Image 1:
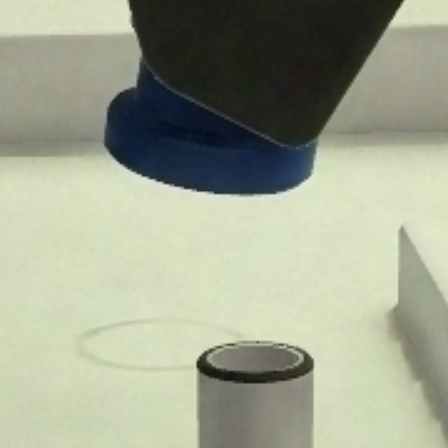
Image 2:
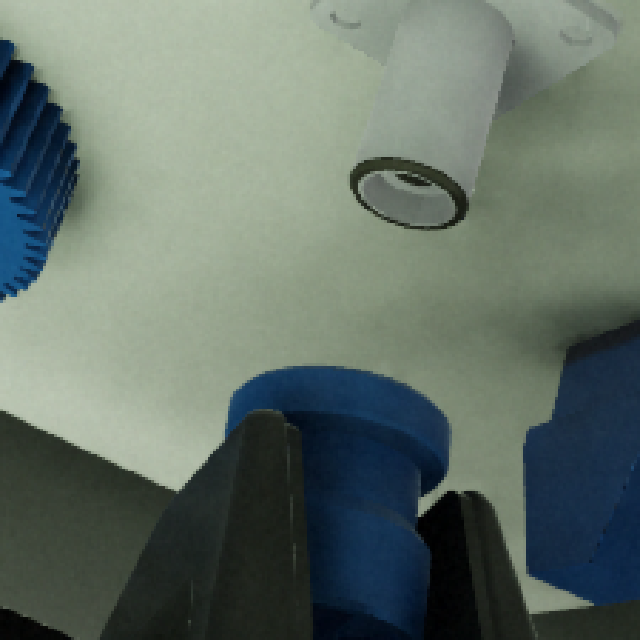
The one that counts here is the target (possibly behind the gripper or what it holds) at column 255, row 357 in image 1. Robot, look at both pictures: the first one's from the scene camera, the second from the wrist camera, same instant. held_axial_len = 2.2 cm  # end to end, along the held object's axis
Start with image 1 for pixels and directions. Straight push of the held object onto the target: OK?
Not yet. Swing the held object's back end 9.0° left and 3.8° away from the camera, pivoting on its leading end. Move the held object 3.3 mm right and 1.9 mm away from the camera. Then slide it straight on.
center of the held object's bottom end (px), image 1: (207, 161)
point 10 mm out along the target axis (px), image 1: (254, 221)
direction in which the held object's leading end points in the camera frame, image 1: [-0.15, 0.93, 0.34]
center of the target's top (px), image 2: (407, 199)
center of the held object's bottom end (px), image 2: (341, 416)
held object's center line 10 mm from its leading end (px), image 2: (321, 557)
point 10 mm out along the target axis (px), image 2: (368, 329)
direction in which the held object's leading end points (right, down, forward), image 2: [0.13, -0.83, 0.55]
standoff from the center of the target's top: 14.8 mm
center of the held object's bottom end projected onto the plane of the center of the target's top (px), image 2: (398, 224)
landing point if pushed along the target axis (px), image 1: (208, 365)

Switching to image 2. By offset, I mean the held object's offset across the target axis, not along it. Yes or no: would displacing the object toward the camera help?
Yes

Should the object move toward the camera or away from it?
toward

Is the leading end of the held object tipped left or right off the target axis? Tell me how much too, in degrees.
left, 7.8°

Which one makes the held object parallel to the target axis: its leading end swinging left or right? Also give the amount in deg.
right, 7.8°
